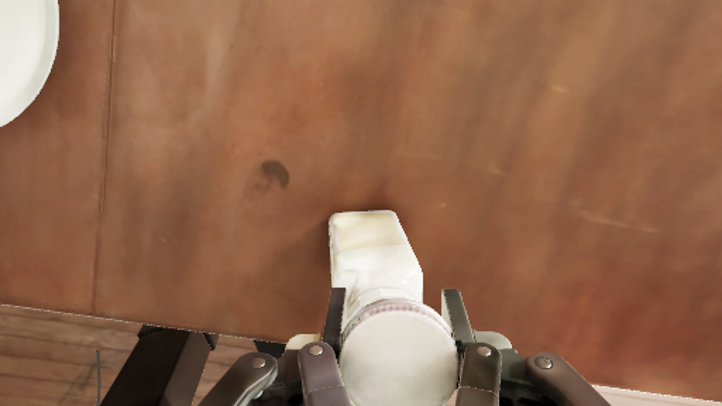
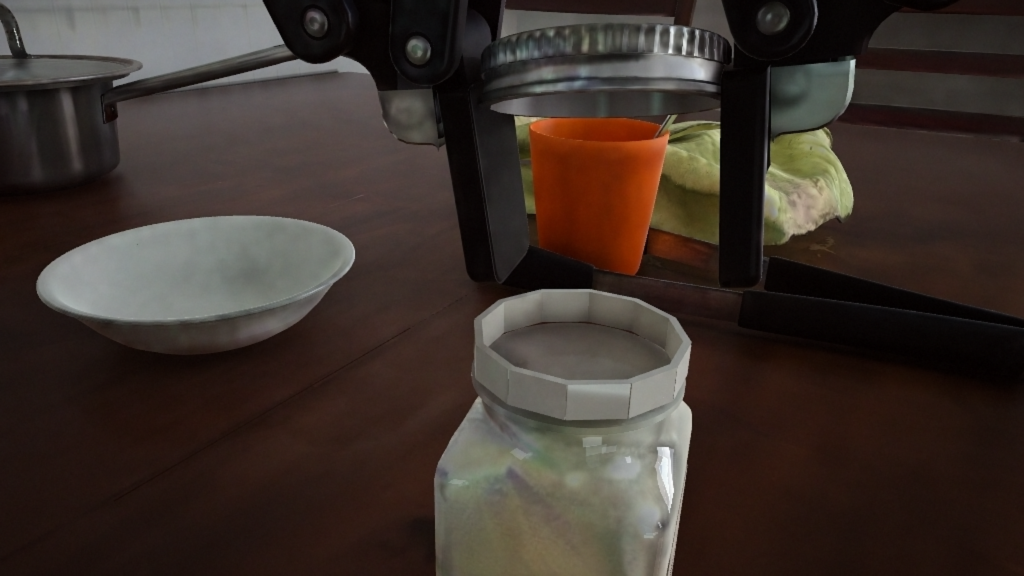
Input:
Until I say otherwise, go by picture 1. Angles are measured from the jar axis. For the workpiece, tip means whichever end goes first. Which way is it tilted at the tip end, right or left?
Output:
right

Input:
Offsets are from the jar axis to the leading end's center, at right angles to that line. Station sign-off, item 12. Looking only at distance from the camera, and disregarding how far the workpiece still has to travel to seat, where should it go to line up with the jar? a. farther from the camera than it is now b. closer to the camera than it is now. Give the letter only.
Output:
a

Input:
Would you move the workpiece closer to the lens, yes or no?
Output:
No

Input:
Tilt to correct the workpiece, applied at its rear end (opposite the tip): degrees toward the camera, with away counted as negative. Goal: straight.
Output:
-15°

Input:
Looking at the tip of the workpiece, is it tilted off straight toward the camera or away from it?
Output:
Away
